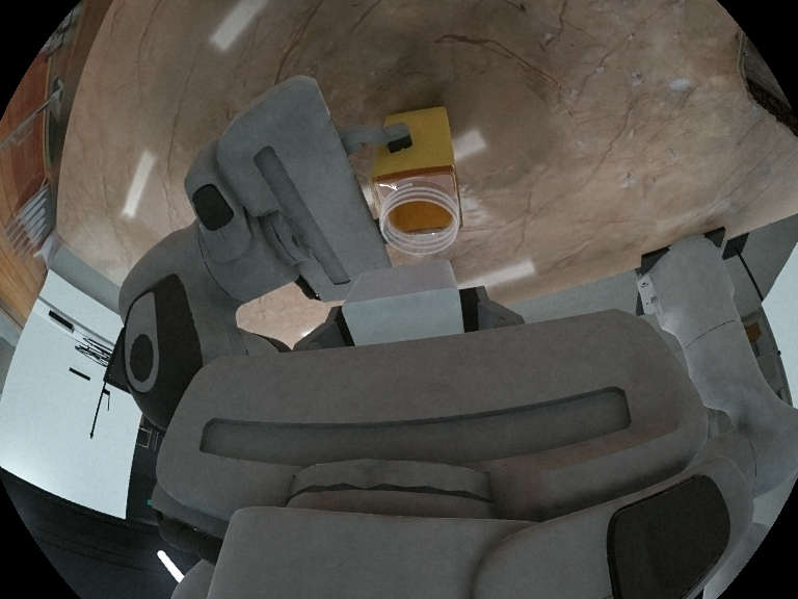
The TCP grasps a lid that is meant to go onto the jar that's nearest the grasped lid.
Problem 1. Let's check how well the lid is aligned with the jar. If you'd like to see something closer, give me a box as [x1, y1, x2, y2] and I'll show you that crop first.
[250, 130, 540, 420]
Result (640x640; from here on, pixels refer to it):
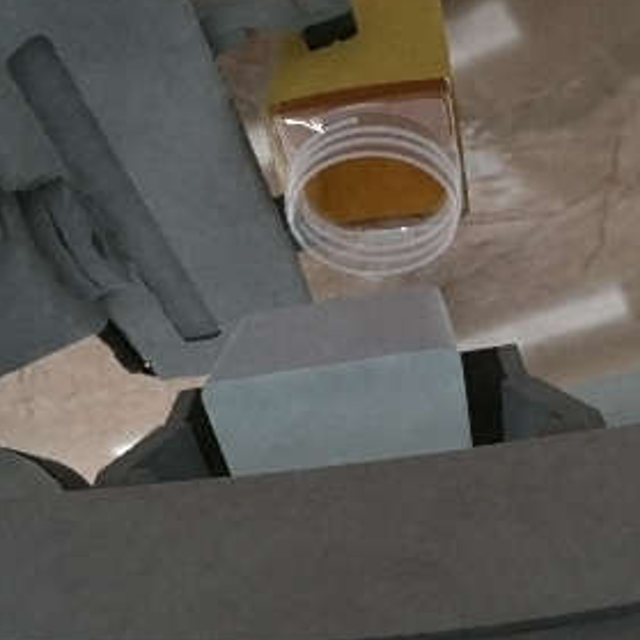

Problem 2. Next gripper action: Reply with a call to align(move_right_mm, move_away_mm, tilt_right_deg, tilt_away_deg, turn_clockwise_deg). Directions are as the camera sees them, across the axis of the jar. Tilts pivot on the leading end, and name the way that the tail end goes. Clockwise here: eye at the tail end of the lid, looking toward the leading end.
align(3.1, -19.1, 1, 25, 0)
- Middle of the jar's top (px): (373, 220)
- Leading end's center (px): (356, 385)
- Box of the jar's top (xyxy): [288, 152, 459, 276]
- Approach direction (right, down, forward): [0.06, -0.84, 0.54]
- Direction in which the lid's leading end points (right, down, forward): [0.08, -0.53, 0.84]

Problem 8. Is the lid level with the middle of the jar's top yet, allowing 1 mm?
No
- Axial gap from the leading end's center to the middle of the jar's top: 42 mm
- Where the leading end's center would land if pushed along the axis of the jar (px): (361, 265)
